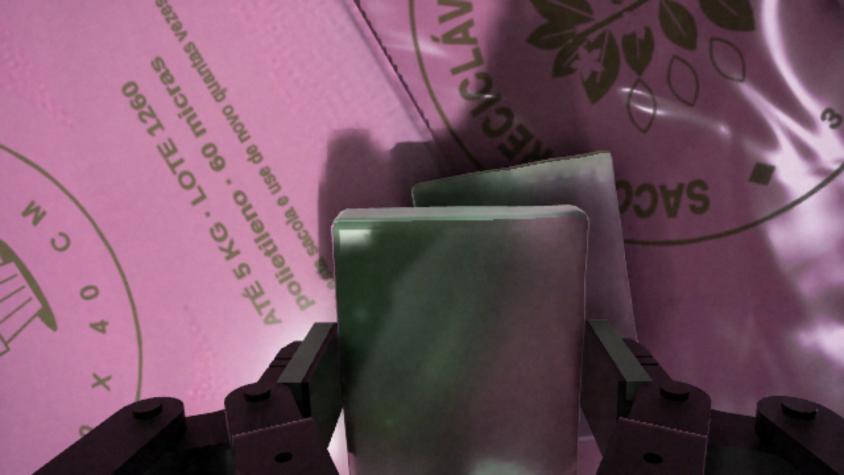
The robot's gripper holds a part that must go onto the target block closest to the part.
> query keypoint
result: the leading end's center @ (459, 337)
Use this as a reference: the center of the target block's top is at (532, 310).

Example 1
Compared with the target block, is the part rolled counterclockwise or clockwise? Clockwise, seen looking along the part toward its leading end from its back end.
Clockwise
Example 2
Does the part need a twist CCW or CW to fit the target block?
It needs an 8° twist CCW.
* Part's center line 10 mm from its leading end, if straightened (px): (460, 347)
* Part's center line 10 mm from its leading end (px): (460, 353)
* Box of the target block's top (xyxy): [409, 149, 652, 460]
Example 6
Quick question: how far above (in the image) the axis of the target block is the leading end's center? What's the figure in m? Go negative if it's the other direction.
-0.0058
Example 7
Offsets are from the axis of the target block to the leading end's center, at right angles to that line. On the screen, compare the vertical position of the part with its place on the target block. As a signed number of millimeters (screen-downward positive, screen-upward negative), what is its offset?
+5.8 mm
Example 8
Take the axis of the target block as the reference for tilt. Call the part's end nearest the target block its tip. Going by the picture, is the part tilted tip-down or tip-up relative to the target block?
tip-up
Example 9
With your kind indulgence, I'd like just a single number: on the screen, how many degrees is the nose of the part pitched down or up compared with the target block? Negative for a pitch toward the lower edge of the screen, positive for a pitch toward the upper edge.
+9°
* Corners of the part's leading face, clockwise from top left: (339, 208), (577, 202), (568, 454), (356, 454)
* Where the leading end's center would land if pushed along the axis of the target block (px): (459, 329)
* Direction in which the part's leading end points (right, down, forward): [0.05, -0.25, 0.97]
